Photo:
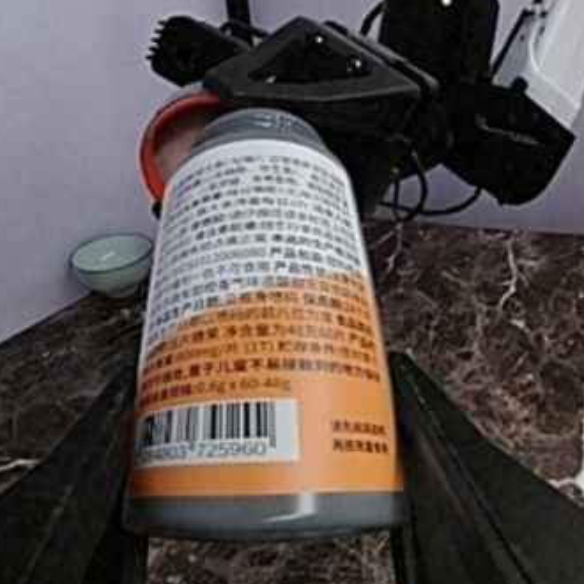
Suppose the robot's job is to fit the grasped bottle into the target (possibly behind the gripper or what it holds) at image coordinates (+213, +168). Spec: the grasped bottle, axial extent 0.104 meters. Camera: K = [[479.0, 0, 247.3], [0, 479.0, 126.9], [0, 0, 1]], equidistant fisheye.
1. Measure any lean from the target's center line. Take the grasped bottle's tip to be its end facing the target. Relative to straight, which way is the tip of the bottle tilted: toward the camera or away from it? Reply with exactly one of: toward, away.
toward
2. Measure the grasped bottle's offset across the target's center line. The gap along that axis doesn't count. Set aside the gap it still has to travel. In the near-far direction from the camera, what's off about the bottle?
It's too near the camera.
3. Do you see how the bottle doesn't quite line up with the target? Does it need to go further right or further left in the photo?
It needs to go further left.
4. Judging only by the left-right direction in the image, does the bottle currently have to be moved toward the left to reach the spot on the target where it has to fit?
Yes
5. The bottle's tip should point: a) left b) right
b
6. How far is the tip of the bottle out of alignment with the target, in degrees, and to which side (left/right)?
1.6 degrees, left
